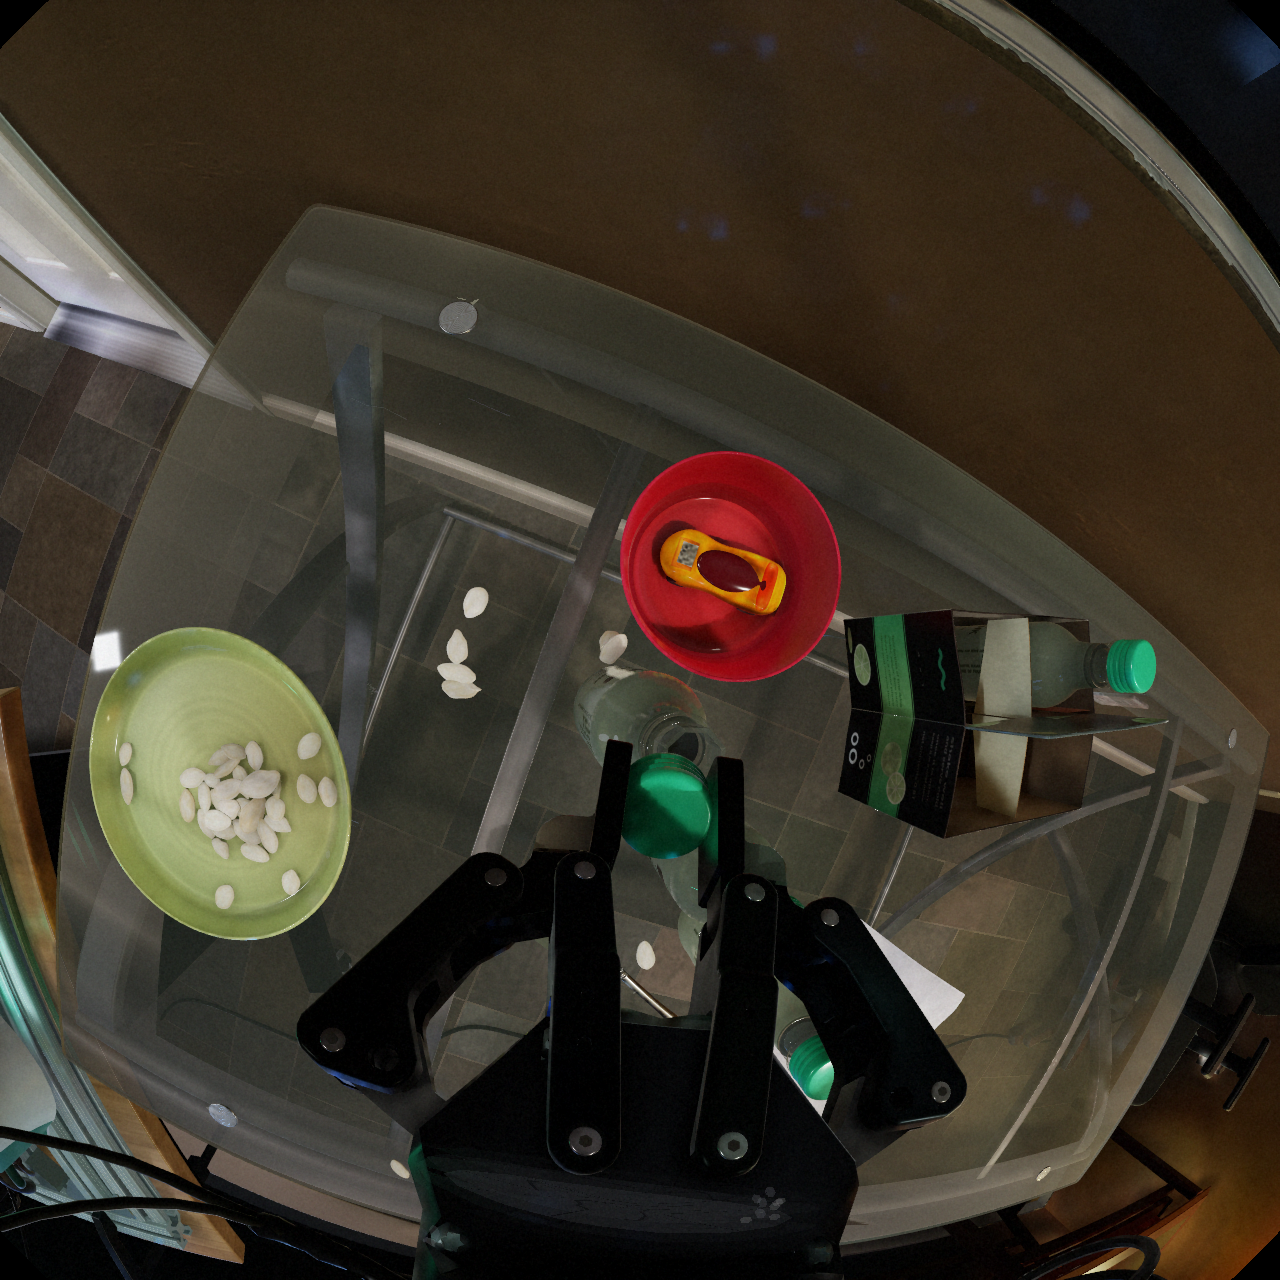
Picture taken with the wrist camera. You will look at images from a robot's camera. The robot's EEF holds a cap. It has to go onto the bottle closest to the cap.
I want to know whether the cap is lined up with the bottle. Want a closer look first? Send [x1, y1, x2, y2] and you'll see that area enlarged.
[530, 690, 770, 930]
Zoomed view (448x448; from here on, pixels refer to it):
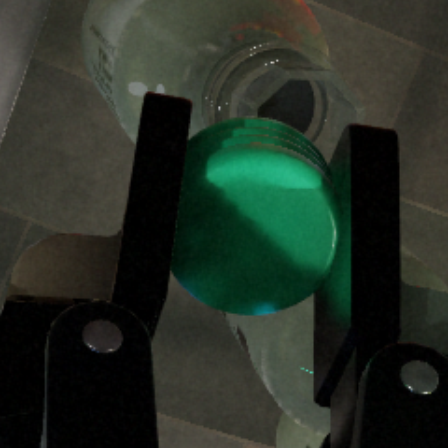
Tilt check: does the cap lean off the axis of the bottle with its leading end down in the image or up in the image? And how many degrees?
Up, 9 deg
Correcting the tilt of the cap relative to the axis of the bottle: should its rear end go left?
No
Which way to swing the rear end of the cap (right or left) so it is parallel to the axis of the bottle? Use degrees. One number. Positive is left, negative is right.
-9
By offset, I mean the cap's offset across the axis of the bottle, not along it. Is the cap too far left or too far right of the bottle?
left
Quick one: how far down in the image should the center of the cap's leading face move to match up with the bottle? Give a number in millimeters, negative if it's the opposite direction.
-8
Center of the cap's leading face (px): (247, 194)
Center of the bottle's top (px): (306, 130)
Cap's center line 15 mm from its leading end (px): (253, 234)
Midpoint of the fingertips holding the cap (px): (255, 156)
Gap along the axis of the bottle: 6 mm
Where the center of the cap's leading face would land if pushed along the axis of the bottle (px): (238, 184)
